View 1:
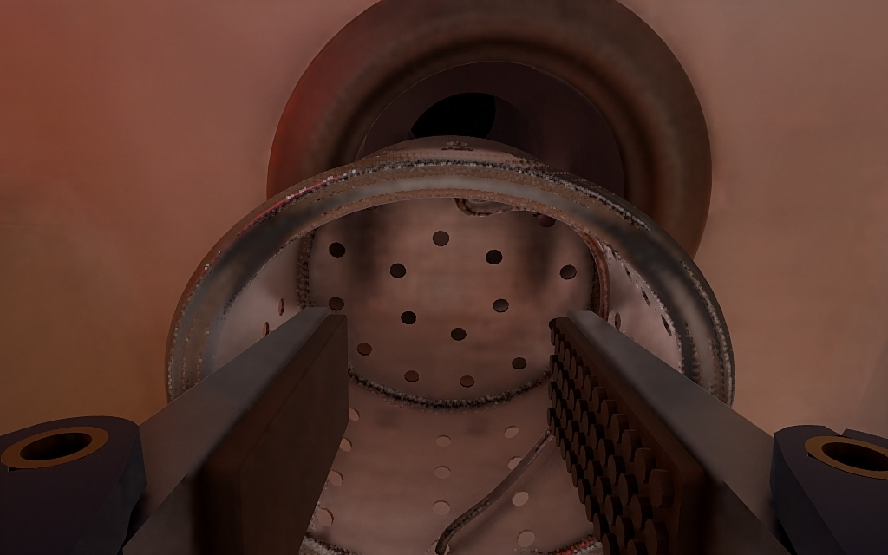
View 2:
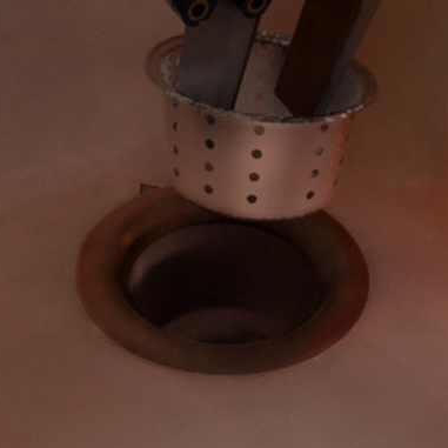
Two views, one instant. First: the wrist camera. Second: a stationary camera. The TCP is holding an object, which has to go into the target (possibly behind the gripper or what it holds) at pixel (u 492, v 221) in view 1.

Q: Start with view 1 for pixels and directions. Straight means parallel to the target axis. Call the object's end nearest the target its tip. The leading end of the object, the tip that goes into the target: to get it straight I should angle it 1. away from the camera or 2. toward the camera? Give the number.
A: 1

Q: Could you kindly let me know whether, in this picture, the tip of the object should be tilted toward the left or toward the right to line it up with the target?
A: The tip should be tilted toward the left.

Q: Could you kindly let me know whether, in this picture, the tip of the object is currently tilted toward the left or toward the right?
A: The tip is tilted toward the right.

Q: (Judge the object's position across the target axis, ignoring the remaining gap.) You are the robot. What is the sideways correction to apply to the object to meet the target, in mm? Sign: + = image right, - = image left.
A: +13.0 mm

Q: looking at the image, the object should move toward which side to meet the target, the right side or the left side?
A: the right side

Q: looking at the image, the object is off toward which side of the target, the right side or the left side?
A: the left side
